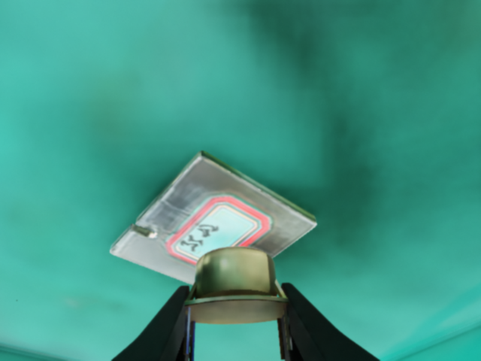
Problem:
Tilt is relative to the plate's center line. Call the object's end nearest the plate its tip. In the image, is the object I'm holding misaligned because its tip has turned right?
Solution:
No
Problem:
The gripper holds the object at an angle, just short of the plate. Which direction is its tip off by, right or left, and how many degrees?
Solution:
Left, 2 degrees
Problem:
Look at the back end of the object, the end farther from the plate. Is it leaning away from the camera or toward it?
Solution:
Away
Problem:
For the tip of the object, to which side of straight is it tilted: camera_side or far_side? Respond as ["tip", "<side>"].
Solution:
["tip", "camera_side"]
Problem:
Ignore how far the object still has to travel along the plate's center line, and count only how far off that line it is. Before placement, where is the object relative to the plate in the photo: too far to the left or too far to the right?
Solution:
It's too far to the right.
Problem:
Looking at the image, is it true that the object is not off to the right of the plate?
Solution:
No
